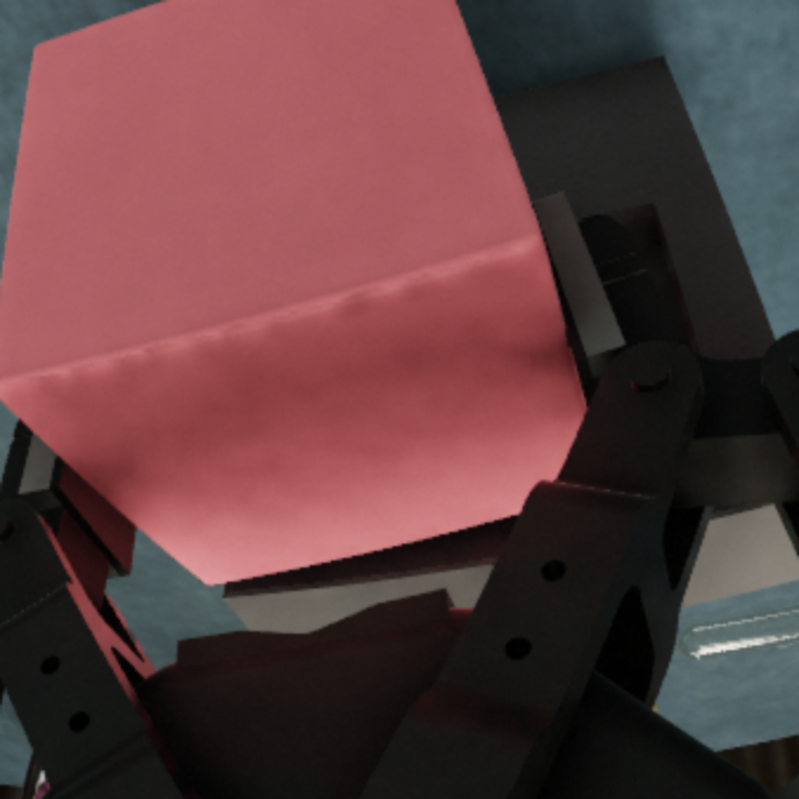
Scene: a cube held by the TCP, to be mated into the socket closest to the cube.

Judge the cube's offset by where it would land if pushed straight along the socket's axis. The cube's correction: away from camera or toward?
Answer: Away from the camera.
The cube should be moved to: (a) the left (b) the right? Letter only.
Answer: b
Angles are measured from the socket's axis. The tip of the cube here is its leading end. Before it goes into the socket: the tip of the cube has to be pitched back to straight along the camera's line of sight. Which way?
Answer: Toward the lens
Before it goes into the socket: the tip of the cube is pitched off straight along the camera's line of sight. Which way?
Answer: Away from the lens
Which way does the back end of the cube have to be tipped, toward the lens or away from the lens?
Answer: Away from the lens
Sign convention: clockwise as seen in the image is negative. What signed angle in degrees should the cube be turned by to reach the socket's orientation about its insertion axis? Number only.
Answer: -6.4
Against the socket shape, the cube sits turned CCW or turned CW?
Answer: CCW
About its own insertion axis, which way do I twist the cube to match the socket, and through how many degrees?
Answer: Clockwise, through 6.4 degrees.
